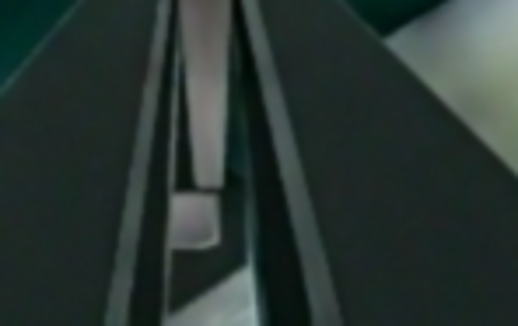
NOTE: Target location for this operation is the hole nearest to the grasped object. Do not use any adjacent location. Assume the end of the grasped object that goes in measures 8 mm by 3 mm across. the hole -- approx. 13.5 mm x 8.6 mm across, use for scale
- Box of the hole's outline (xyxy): [137, 194, 213, 245]
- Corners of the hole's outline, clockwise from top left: (142, 195), (213, 194), (213, 244), (137, 245)
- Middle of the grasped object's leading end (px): (208, 183)
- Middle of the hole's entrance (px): (176, 219)
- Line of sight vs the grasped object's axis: 33.8 deg

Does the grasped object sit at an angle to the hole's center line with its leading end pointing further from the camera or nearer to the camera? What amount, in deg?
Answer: 3.0 deg further

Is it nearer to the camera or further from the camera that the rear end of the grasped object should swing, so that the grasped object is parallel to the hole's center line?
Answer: Further
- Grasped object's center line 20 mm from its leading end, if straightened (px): (200, 99)
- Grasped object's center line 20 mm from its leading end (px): (207, 103)
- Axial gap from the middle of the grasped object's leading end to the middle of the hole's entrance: 3.3 mm

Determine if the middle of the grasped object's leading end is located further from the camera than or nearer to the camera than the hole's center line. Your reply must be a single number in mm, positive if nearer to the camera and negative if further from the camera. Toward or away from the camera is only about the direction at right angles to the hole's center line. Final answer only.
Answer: -2.9

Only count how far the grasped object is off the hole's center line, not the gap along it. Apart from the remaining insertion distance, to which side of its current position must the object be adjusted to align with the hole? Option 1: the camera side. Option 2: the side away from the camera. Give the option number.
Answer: 1
